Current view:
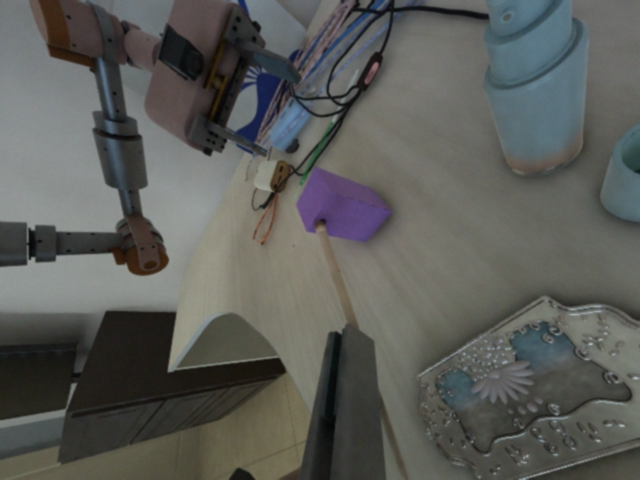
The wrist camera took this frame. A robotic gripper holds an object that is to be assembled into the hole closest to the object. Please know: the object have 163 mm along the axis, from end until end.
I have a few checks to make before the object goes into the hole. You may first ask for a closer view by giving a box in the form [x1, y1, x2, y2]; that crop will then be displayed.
[270, 180, 370, 280]
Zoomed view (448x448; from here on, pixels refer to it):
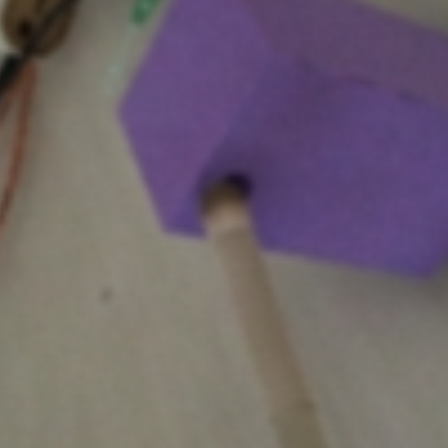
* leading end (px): (215, 189)
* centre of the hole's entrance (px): (229, 194)
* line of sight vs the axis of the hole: 46°
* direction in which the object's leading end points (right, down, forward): [-0.26, -0.81, 0.53]
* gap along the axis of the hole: 1.0 mm
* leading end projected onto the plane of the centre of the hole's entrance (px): (214, 185)
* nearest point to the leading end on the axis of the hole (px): (231, 197)

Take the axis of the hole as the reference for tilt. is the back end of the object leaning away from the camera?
yes

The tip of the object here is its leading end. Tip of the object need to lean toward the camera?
No

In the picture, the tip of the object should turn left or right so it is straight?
left

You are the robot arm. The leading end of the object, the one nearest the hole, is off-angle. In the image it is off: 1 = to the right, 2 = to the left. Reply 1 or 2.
1

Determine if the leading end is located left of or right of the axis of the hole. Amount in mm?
left, 2.1 mm
